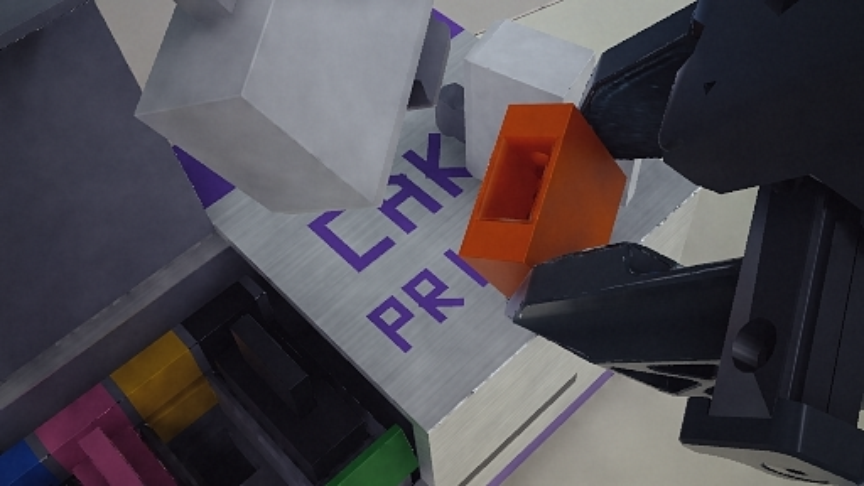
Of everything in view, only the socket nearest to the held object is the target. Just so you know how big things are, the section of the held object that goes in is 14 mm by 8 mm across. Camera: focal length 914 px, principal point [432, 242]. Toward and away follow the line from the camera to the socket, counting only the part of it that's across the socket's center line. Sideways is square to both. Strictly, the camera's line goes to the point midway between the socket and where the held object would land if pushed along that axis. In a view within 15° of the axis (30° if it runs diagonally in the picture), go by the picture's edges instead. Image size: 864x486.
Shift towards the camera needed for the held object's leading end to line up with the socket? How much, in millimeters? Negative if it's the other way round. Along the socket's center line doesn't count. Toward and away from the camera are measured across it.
2.3

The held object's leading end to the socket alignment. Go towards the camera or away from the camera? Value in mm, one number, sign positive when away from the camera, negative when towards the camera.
-2.3

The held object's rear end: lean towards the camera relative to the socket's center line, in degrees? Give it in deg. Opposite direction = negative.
0

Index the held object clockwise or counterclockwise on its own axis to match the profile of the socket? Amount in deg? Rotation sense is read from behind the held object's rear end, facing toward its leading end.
7 degrees clockwise

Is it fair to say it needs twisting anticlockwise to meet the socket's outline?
No
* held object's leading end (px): [430, 79]
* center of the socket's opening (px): [516, 178]
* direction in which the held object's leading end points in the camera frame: [0.52, 0.43, 0.74]
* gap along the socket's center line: 28.9 mm
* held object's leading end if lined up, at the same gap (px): [432, 91]
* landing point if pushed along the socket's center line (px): [514, 167]
